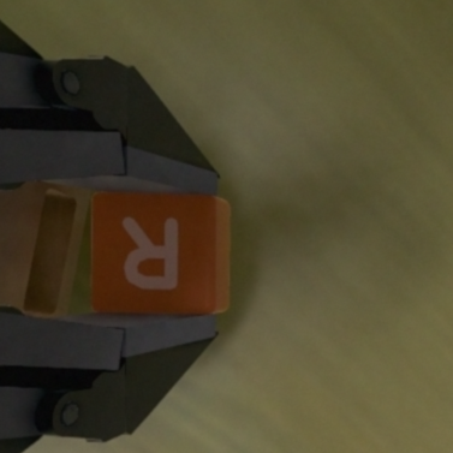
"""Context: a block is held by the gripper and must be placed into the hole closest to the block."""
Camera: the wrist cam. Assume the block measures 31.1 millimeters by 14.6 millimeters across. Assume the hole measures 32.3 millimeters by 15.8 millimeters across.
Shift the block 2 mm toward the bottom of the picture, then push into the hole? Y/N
No. Swing the block's back end 8.0° toward the bottom of the picture and 4.0° to the far side, pivoting on its leading end. Twist it 4.2° clockwise, as seen from its back end. Then make that move, and guide it straight in.

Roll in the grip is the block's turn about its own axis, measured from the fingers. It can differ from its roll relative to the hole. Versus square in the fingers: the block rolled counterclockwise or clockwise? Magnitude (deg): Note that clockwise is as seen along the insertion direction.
1.4° clockwise

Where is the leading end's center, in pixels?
x=102, y=253

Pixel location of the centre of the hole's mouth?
x=51, y=253

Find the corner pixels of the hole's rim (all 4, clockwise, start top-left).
x=46, y=186, x=77, y=199, x=55, y=314, x=21, y=314

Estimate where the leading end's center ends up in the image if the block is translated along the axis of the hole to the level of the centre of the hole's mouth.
x=51, y=245
